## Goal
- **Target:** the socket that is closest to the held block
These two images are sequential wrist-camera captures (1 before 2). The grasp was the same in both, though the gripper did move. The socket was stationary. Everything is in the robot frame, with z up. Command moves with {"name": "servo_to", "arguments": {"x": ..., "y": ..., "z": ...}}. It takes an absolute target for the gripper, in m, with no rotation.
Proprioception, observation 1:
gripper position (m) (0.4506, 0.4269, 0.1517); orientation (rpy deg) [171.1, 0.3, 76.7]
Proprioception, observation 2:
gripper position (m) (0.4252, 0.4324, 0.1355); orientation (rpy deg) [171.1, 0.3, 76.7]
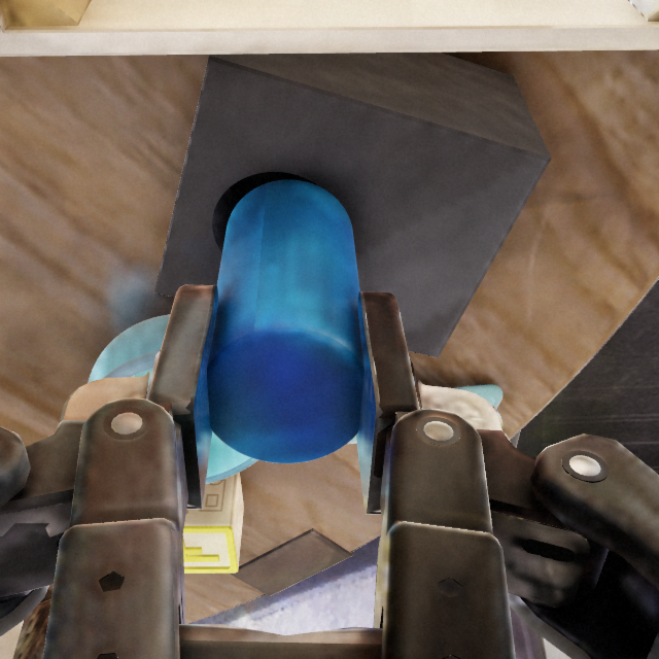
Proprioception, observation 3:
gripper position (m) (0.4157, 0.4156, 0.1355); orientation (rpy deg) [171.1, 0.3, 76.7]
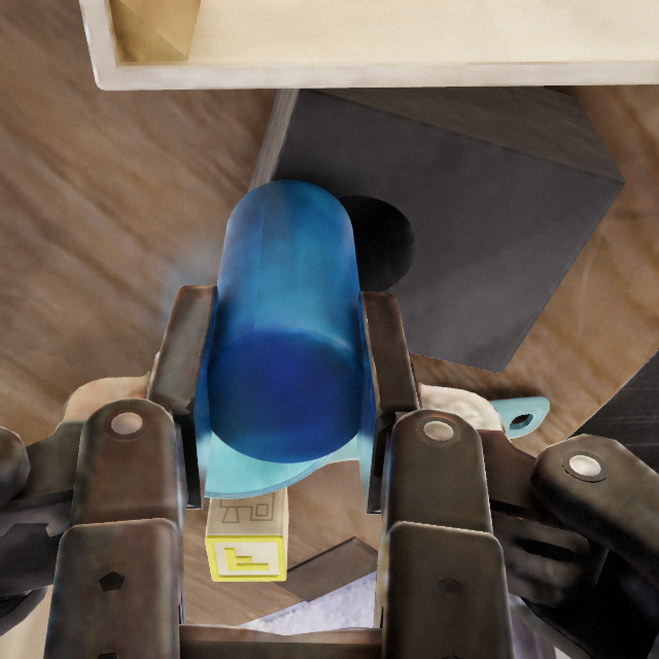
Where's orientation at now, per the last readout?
[171.1, 0.3, 76.7]

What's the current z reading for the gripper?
0.1355

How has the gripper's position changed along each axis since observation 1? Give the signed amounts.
(-0.0349, -0.0113, -0.0162)
